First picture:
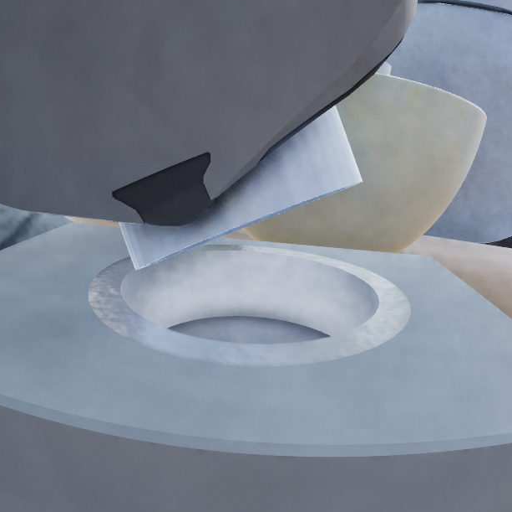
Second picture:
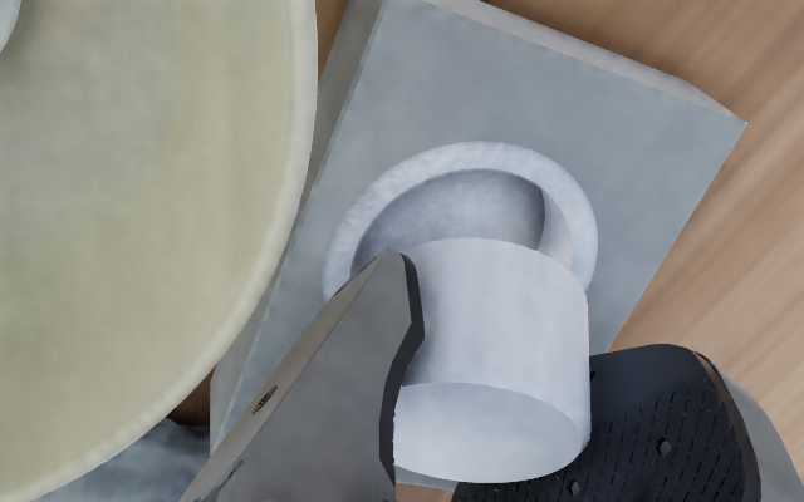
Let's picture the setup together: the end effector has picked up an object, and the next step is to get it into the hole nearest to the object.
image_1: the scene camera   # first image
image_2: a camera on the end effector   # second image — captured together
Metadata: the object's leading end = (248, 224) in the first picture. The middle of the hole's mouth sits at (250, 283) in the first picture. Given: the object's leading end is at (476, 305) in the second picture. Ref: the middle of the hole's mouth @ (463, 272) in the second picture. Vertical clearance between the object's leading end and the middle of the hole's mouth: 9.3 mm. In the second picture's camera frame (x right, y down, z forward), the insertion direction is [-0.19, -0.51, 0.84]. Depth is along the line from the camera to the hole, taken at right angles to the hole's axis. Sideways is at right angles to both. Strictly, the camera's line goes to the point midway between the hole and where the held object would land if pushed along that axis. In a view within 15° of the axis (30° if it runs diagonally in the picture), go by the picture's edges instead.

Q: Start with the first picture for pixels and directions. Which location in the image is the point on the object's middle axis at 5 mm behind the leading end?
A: (237, 193)
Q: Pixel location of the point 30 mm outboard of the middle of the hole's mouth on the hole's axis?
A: (269, 86)
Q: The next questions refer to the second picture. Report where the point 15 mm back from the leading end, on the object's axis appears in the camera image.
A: (470, 384)
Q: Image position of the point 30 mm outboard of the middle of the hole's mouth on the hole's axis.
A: (515, 381)
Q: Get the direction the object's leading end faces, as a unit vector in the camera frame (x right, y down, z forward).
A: [0.12, -0.79, 0.61]
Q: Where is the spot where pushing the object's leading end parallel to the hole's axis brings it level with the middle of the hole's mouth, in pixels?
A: (462, 276)
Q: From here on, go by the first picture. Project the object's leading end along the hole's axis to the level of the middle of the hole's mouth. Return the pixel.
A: (245, 283)
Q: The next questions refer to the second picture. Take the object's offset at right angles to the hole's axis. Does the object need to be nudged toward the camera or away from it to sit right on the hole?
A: Toward it
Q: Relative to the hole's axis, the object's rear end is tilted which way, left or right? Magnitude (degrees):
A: 24.2° left
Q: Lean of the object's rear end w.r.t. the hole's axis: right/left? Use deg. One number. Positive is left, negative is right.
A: +24.2
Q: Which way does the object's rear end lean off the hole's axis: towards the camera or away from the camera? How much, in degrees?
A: 13.3° away
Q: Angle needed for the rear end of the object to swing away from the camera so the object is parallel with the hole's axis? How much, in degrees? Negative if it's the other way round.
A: -13.3
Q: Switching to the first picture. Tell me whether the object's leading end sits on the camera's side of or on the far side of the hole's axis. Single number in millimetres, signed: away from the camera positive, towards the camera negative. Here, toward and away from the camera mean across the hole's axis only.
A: -0.1
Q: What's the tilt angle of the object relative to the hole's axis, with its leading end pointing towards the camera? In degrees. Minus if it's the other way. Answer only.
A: +11.3
